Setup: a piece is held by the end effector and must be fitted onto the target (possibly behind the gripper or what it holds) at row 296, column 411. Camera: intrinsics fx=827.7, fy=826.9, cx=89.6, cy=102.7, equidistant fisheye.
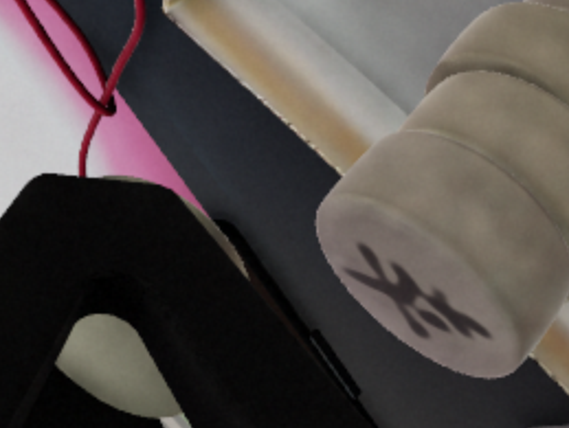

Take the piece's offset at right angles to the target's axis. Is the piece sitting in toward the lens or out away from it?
out
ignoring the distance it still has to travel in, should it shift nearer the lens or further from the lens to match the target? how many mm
nearer the lens, 14 mm
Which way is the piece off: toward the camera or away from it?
Away from the camera, 14 mm.
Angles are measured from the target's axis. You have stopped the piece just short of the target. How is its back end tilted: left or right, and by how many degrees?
Right, 4°
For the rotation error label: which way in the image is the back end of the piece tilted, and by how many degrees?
Right, 4°
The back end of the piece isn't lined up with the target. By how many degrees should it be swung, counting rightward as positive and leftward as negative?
-4°
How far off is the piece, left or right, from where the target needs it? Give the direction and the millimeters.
22 mm left
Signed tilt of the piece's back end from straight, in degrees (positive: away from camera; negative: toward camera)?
-27°
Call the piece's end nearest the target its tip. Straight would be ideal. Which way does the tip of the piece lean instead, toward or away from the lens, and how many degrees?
Away from the lens, 27°
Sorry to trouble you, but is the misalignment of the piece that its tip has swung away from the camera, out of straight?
Yes
